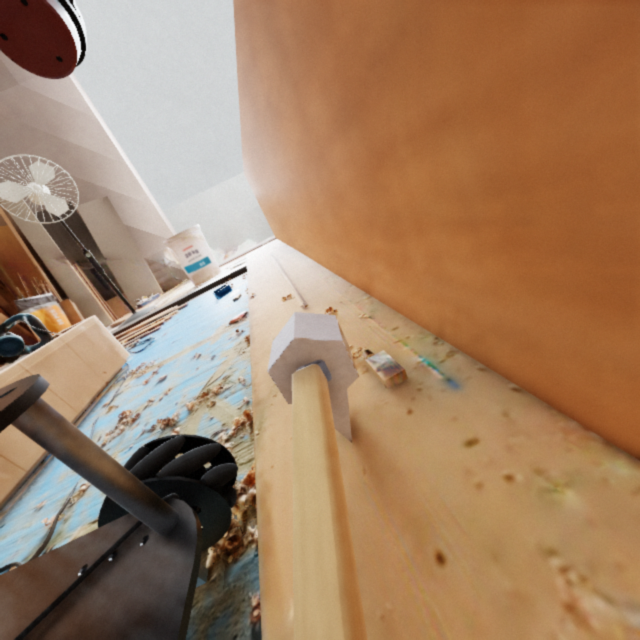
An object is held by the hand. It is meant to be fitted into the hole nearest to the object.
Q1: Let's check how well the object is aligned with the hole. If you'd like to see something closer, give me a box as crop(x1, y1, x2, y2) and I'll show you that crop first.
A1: crop(230, 300, 390, 460)
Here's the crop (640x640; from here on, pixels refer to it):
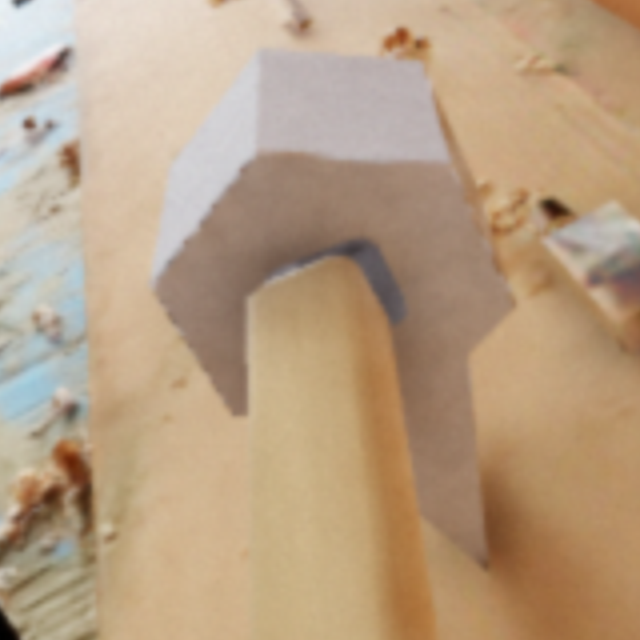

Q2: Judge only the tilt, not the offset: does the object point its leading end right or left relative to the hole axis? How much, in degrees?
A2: 1 degree left

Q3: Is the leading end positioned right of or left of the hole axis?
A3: left

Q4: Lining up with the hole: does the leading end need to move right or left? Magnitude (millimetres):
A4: 3.2 mm right

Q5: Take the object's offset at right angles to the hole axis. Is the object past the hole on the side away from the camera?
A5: No

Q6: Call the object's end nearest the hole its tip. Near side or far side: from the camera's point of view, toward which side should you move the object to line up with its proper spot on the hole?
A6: Far side

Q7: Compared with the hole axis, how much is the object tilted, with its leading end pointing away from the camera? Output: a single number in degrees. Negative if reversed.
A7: -3

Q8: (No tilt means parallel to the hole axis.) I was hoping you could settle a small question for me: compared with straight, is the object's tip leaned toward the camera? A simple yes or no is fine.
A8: Yes
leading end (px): x=317, y=301
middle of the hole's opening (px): x=336, y=297
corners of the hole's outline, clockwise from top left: x=255, y=277, x=370, y=231, x=414, y=317, x=304, y=360
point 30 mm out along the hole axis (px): x=347, y=424
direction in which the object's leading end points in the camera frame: [-0.09, -0.47, 0.88]
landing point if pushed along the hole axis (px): x=316, y=287
